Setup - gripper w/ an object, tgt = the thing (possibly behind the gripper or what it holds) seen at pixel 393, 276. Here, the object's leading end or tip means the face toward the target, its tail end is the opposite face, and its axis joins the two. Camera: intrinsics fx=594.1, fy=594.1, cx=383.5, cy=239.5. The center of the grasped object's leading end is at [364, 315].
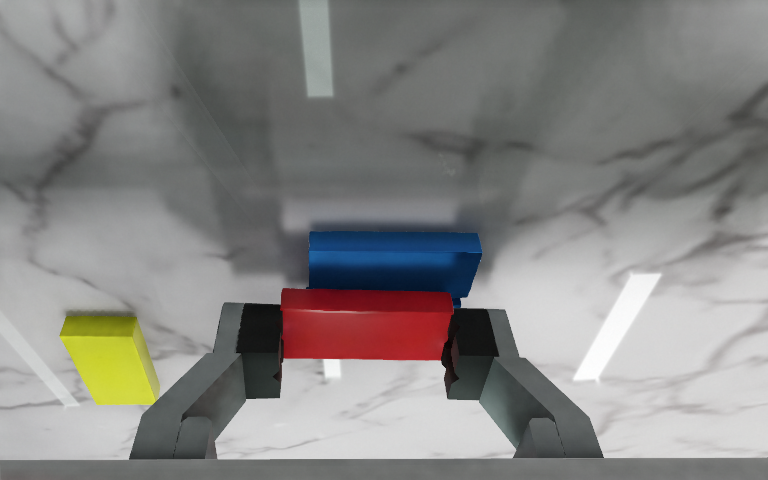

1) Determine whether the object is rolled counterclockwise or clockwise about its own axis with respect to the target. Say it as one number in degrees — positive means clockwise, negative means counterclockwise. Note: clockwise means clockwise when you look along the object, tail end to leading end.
1
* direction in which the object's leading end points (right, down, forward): [-0.05, -0.65, 0.76]
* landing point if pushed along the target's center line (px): [364, 300]
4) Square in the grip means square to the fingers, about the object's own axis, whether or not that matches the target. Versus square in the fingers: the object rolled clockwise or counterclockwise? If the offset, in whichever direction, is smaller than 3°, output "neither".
neither
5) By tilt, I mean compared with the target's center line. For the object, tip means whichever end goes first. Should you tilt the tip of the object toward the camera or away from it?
toward
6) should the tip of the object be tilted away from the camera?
no
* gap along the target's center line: 4.7 mm
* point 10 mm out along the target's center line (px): [396, 309]
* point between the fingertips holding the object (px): [365, 318]
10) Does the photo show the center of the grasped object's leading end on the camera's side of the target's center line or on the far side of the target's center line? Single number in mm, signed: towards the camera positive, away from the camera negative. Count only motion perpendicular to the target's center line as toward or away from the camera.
-9.6
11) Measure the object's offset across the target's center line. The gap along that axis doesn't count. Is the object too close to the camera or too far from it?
Too far
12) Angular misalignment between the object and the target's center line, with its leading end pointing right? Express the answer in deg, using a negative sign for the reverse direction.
0
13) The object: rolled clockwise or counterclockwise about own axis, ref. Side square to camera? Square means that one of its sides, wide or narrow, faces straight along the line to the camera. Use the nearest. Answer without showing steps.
clockwise
